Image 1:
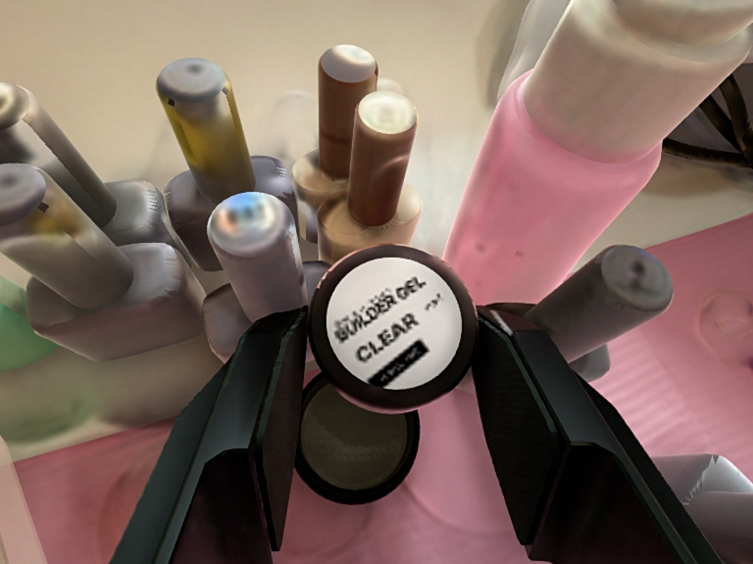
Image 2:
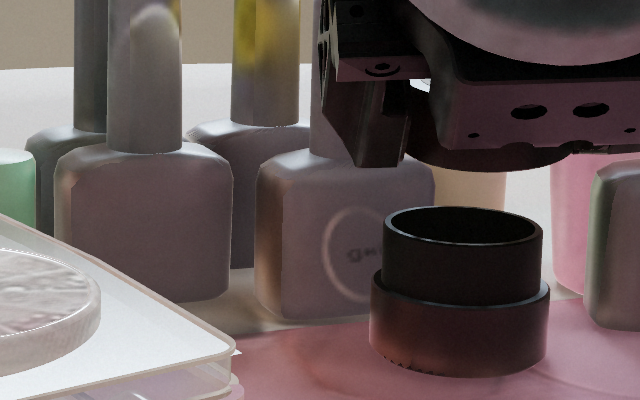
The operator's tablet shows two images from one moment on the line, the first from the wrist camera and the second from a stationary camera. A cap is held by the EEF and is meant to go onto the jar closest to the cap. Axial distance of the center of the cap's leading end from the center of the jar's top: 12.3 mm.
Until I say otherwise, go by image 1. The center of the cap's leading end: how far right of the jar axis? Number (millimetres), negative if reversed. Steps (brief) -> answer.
Lower end at [389, 335], jar at [356, 424]
Gap along the axis ≈ 12.3 mm
Pushed straight on, it lands at [383, 349]
Its miss has a component of 26.2 px right
Scale that way ≈ 3.79 px/mm
Offset = 26.2 / 3.79 = 6.9 mm
So: +6.9
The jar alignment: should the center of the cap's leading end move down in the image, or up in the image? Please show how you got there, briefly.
Lower end at [389, 335], jar at [356, 424]
Gap along the axis ≈ 12.3 mm
Pushed straight on, it lands at [383, 349]
Its miss has a component of 75.8 px up in the image
Scale that way ≈ 3.85 px/mm
Offset = 75.8 / 3.85 = 19.7 mm
So: down
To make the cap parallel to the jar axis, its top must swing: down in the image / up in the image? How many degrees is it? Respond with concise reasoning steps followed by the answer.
Lower end at [389, 335]
10 mm back along its center line: [393, 326]
If it were straight, that would be at [395, 322]
The difference has a component of 4.1 px down in the image
At about 4.22 px/mm, that's 4.1 / 4.22 = 1.0 mm
Its top leans asin(1.0 / 10) = 6° that way, so its lower end points up in the image
So: 6 degrees up
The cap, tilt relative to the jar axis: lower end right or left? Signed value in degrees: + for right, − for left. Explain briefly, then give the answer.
Lower end at [389, 335]
10 mm back along its center line: [393, 326]
If it were straight, that would be at [395, 322]
The difference has a component of 2.6 px left
At about 4.41 px/mm, that's 2.6 / 4.41 = 0.6 mm
Its top leans asin(0.6 / 10) = 3° that way, so its lower end points right
So: +3
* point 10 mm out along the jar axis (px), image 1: [359, 420]
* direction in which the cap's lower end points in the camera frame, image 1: [-0.05, 0.33, 0.94]
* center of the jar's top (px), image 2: [463, 224]
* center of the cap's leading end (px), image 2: [486, 145]
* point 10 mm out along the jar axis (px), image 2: [465, 176]
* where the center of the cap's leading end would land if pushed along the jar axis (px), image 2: [483, 201]
